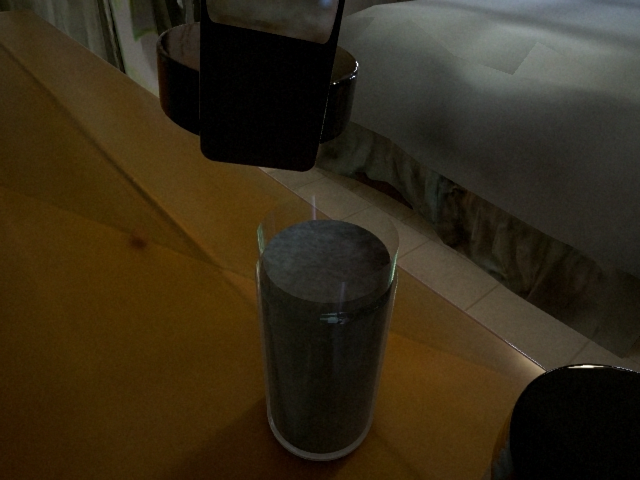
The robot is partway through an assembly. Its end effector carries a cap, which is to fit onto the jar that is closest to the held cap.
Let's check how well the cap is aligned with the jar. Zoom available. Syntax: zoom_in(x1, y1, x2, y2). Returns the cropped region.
zoom_in(10, 0, 400, 390)
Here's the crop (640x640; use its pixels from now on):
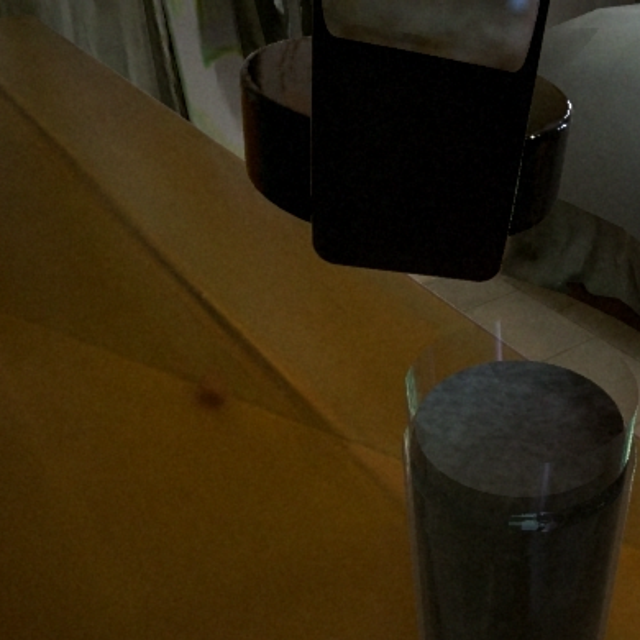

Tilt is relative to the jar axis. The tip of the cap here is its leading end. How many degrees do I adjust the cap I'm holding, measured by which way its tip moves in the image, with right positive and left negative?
7°

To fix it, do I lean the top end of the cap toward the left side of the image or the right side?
Left side

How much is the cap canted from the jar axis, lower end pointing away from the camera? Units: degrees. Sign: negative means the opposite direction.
1

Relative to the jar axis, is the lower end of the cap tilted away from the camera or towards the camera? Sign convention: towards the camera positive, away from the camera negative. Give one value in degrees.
-1

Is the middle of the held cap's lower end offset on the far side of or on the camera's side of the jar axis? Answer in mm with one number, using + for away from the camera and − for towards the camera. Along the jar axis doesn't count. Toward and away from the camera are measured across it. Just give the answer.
7.2

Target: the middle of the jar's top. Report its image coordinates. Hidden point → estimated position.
(520, 421)

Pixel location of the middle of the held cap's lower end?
(407, 172)

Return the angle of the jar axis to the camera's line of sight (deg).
50°

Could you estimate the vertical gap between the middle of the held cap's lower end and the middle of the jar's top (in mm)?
41.9 mm

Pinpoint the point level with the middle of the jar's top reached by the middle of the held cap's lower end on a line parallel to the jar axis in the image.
(421, 396)

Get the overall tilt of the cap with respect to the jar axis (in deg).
7°
